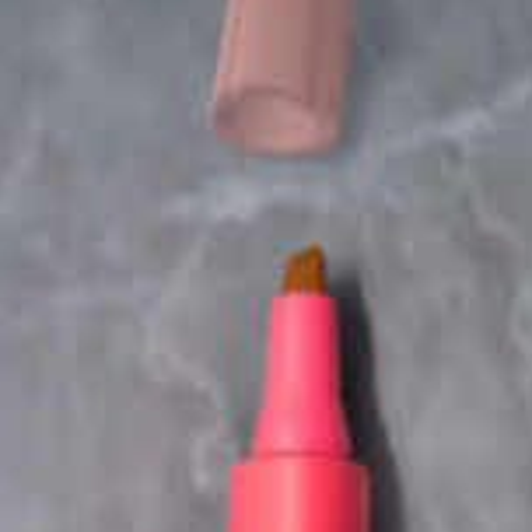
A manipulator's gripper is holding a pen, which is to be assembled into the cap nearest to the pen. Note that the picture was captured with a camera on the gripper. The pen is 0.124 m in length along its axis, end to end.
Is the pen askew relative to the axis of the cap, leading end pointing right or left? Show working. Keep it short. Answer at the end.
Leading end at (309,244)
30 mm back along its center line: (303,500)
If it were straight, that would be at (277,497)
The difference has a component of 26.3 px right
At about 9.12 px/mm, that's 26.3 / 9.12 = 2.9 mm
Its tail end leans asin(2.9 / 30) = 6° that way, so its leading end points left
So: left

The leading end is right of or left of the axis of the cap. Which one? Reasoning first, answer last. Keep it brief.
Leading end at (309,244), cap at (270,123)
Gap along the axis ≈ 14.9 mm
Pushed straight in, it lands at (323,129)
Its miss has a component of 53.7 px right
Scale that way ≈ 8.38 px/mm
Offset = 53.7 / 8.38 = 6.4 mm
So: right

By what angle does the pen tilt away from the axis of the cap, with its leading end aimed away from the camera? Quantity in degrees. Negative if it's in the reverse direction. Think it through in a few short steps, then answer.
If it were straight, the pen would be seen about 65° from end-on
It's seen about 65° from end-on
Its tail end leans 65 - 65 = 0°
So: 0

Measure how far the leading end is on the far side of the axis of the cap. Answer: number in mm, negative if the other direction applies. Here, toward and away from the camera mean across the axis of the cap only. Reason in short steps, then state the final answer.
Leading end at (309,244), cap at (270,123)
Gap along the axis ≈ 14.9 mm
Pushed straight in, it lands at (323,129)
Its miss has a component of 1.8 px towards the camera
Scale that way ≈ 4.7 px/mm
Offset = 1.8 / 4.7 = 0.4 mm
So: -0.4
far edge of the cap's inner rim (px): (268,147)
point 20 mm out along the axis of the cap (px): (248,279)
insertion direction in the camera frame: [0.12, -0.97, 0.20]
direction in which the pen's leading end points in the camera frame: [0.03, -0.98, 0.19]
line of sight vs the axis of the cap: 58°
